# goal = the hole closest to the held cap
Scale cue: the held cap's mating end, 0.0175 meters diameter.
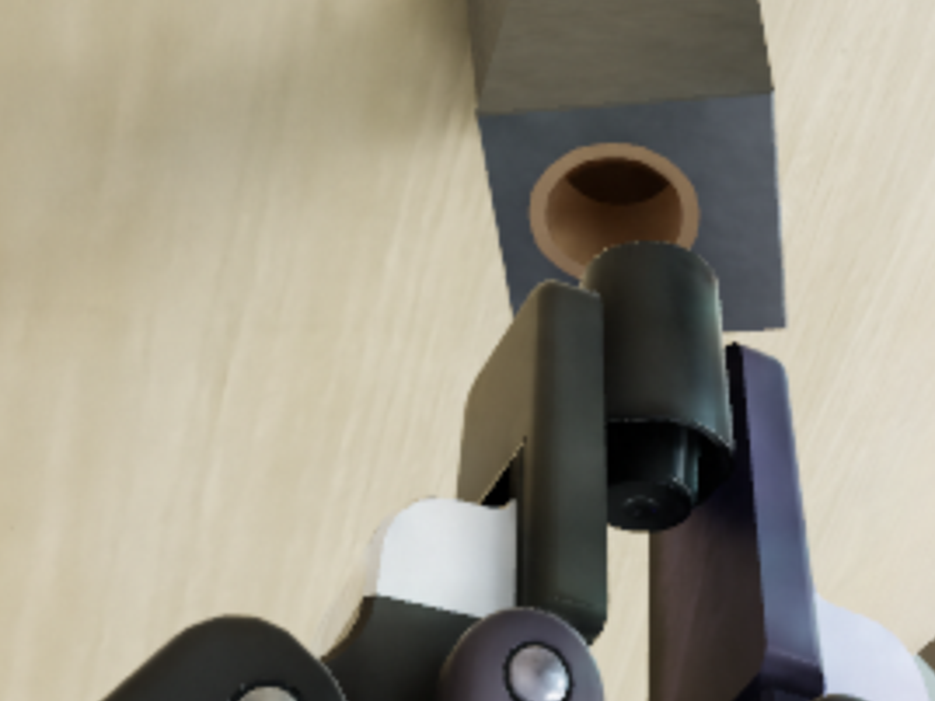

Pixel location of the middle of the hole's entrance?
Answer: (614,216)

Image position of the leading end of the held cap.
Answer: (649,284)

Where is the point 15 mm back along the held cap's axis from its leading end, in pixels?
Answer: (645,398)

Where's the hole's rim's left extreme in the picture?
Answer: (544,213)

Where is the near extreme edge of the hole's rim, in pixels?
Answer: (616,157)

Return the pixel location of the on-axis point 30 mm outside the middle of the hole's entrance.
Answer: (602,374)

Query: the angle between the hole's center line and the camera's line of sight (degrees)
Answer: 35

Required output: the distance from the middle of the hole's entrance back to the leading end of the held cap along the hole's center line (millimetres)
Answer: 20.9

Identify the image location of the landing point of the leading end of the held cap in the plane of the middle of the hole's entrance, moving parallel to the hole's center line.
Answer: (652,183)

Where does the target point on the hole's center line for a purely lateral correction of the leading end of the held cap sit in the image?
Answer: (606,320)

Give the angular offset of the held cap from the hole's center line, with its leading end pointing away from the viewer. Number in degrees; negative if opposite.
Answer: -13

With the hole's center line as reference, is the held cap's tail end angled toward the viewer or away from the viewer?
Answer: away

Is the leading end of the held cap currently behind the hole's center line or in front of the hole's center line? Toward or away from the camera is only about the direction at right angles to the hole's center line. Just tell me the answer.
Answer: in front

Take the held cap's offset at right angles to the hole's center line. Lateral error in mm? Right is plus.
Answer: 4.7 mm

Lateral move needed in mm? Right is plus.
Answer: -4.7 mm

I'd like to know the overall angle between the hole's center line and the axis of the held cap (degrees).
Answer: 13
